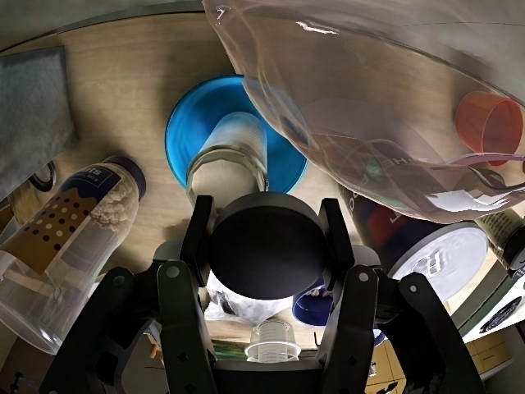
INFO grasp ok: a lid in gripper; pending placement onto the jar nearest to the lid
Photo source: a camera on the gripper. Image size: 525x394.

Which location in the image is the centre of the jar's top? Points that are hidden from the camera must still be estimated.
(223, 193)
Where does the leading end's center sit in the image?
(267, 242)
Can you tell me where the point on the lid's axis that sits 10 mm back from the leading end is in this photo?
(267, 256)
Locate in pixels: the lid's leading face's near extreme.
(278, 191)
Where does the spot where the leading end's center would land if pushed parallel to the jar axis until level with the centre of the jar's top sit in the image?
(267, 199)
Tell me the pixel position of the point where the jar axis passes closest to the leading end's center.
(212, 235)
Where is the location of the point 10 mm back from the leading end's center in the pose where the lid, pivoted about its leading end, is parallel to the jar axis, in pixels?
(267, 258)
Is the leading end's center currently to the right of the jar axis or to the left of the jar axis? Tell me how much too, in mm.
24.6 mm right
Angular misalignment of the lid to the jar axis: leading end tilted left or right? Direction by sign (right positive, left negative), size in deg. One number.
1
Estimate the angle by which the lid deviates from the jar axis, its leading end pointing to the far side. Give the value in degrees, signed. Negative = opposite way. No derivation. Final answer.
7
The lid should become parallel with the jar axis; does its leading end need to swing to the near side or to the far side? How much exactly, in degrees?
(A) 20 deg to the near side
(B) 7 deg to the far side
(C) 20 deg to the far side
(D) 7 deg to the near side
D
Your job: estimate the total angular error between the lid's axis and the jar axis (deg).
7
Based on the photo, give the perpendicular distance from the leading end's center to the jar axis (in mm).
24.6
